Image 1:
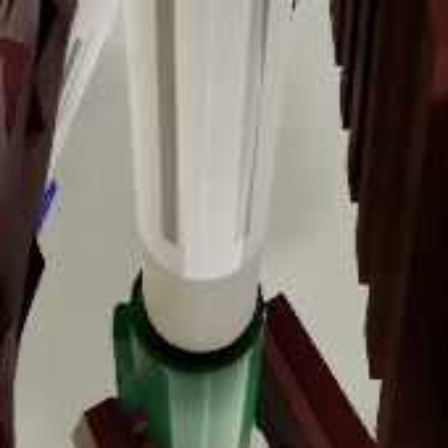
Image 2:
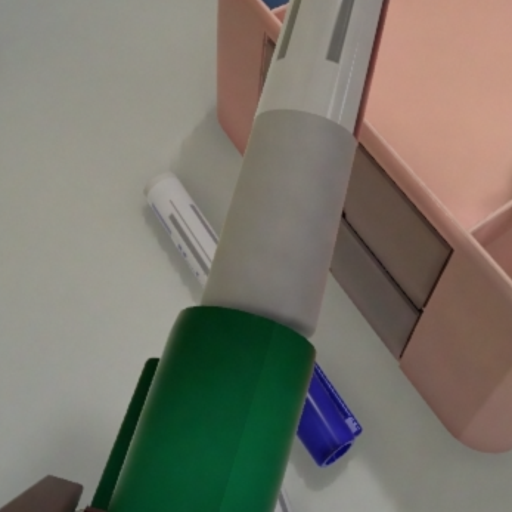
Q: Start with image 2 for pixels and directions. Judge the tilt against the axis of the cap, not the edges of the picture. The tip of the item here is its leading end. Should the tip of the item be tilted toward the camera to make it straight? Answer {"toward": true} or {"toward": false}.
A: {"toward": true}
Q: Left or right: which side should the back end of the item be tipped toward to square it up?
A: Right
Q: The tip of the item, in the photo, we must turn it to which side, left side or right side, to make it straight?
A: left
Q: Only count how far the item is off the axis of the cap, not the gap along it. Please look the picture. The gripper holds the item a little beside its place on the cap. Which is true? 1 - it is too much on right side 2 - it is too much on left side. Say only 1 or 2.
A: 1
